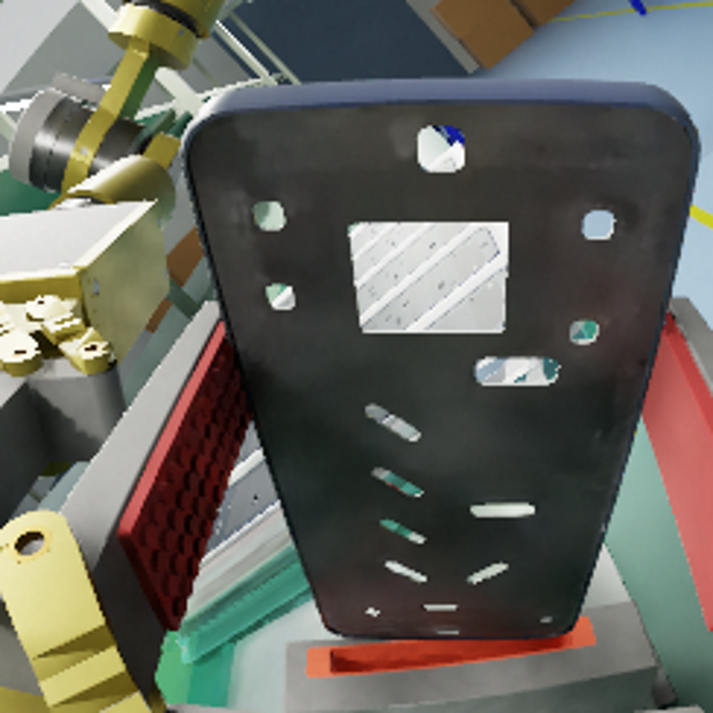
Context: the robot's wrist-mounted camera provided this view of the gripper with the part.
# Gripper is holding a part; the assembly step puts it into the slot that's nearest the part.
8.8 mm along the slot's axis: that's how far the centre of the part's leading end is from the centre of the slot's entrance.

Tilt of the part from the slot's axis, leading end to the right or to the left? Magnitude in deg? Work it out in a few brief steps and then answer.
Leading end at [449, 629]
50 mm back along its center line: [448, 545]
If it were straight, that would be at [443, 519]
The difference has a component of 3.4 px to the right
At about 4.02 px/mm, that's 3.4 / 4.02 = 0.8 mm
Its tail end leans asin(0.8 / 50) = 1° that way, so its leading end points to the left
Answer: 1° left
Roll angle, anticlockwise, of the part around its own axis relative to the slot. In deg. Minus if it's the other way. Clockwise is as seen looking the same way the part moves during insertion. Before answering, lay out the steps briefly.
Across its leading end, its midline runs from [340, 627] to [558, 627]
Matched to the slot, that would run from [340, 639] to [556, 615]
So it's rolled about 7° clockwise
Answer: -7
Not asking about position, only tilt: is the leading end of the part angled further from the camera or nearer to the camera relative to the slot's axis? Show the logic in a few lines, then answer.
If it were straight, the part would be seen about 34° from end-on
It's seen about 24° from end-on
Its tail end leans 34 - 24 = 10° nearer to the camera, so its leading end points further from the camera
Answer: Further
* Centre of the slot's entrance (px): [451, 650]
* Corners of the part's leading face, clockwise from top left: [341, 615], [557, 615], [559, 639], [339, 638]
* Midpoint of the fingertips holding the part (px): [447, 331]
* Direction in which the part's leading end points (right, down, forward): [0.03, 0.74, 0.67]
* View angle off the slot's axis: 32°
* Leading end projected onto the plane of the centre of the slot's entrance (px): [450, 644]
